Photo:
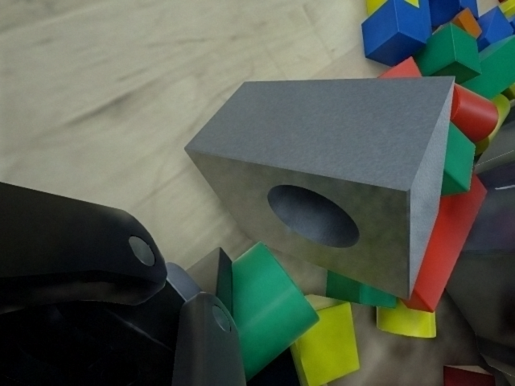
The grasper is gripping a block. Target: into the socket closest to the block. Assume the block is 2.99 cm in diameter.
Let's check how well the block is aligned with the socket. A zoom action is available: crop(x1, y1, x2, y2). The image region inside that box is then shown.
crop(220, 146, 460, 386)
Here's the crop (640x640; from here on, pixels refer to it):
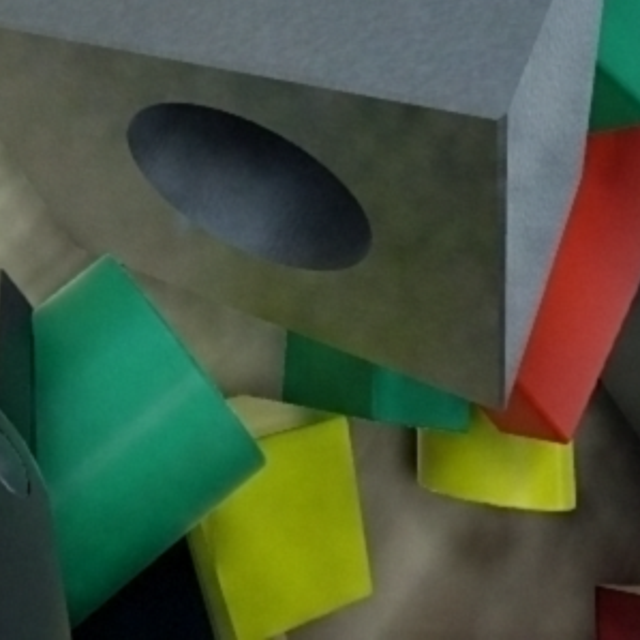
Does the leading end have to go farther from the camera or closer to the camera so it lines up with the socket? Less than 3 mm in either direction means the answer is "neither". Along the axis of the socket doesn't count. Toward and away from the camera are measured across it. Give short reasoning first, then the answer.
Leading end at [185, 352], socket at [241, 192]
Gap along the axis ≈ 18.1 mm
Pushed straight in, it lands at [250, 230]
Its miss has a component of 28.6 px farther from the camera
Scale that way ≈ 3.4 px/mm
Offset = 28.6 / 3.4 = 8.4 mm
Final answer: closer
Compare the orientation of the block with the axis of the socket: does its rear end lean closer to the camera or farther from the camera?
farther
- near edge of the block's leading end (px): [180, 340]
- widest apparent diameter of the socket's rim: 272 px
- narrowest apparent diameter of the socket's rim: 119 px
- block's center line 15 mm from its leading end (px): [85, 433]
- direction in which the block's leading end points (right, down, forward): [0.79, -0.60, 0.11]
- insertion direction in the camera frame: [0.51, -0.75, 0.42]
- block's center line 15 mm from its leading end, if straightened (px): [122, 469]
